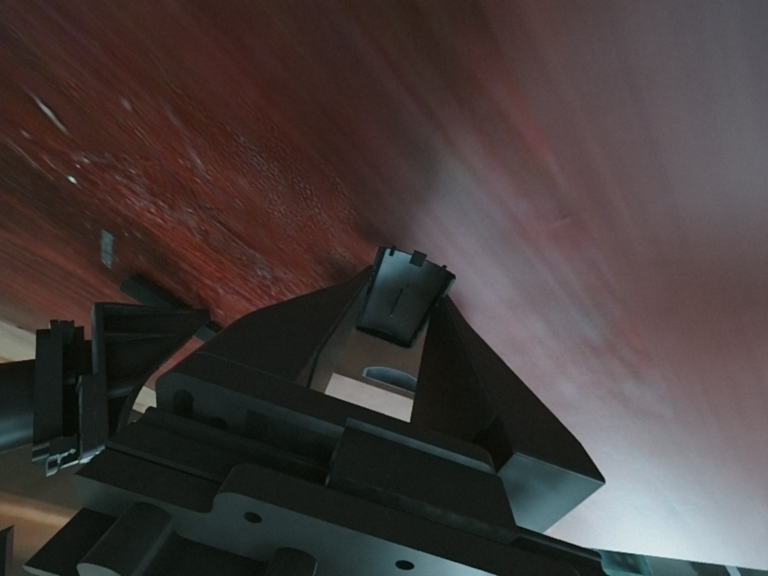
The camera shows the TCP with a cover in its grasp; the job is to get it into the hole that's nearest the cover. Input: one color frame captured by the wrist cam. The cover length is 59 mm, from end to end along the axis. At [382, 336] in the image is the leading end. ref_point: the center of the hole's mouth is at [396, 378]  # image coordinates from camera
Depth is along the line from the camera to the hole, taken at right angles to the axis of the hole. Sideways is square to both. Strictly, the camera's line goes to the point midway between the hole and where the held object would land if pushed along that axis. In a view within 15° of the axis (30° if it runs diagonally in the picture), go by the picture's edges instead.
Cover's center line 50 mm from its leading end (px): [412, 271]
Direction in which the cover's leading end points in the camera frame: [-0.28, 0.73, 0.63]
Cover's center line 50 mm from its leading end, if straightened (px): [406, 271]
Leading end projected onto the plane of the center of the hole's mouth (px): [374, 358]
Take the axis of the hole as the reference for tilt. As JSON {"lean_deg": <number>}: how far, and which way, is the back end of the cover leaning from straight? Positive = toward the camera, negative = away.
{"lean_deg": -2}
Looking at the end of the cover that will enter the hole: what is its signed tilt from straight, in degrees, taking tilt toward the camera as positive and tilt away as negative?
2°
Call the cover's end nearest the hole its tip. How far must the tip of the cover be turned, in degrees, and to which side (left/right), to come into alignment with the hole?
3 degrees, right
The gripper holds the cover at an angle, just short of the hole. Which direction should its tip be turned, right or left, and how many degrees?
Right, 3 degrees
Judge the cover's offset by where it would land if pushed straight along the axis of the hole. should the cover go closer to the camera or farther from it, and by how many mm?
closer to the camera, 5.9 mm
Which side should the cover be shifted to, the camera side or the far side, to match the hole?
The camera side, 5.9 mm.
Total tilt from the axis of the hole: 4°
